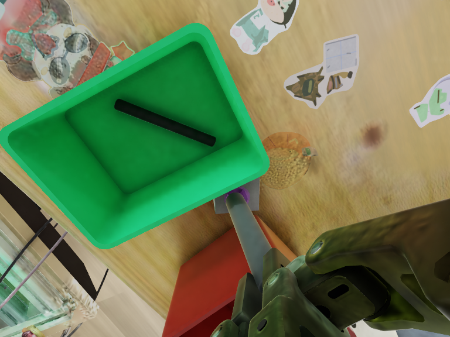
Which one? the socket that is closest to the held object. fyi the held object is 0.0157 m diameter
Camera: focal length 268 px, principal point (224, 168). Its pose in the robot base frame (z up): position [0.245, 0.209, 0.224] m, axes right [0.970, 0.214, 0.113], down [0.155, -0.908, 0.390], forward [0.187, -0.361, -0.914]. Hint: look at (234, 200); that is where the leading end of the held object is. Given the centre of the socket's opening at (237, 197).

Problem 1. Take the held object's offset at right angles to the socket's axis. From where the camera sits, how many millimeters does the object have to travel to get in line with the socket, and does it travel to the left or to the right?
2.7 mm, to the right
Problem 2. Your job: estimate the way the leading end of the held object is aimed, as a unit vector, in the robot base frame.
[-0.01, -0.12, -0.99]
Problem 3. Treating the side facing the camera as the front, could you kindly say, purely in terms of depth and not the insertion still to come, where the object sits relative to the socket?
In front of it
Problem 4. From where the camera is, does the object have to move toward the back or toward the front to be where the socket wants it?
back
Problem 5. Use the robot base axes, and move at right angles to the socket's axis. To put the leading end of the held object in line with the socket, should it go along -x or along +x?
+x
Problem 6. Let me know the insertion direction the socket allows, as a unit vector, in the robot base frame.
[0.00, 0.00, -1.00]
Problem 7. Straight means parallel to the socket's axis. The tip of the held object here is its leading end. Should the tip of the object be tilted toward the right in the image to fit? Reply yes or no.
yes
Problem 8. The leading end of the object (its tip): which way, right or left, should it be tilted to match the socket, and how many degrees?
Right, 4°
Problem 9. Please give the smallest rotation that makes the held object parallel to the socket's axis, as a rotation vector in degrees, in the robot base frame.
[7, -1, 0]
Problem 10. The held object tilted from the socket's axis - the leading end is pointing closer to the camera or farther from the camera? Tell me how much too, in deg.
6 degrees farther
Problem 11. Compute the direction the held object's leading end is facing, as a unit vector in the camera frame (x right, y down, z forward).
[-0.15, -0.28, 0.95]
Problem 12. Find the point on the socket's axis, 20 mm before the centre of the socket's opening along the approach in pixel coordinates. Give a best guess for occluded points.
(240, 209)
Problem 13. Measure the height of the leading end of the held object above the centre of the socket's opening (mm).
14.0
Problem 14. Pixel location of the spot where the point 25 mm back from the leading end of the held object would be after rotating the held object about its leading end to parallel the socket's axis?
(239, 216)
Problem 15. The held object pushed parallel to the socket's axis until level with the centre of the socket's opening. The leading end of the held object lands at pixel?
(232, 192)
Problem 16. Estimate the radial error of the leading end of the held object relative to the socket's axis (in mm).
7.3
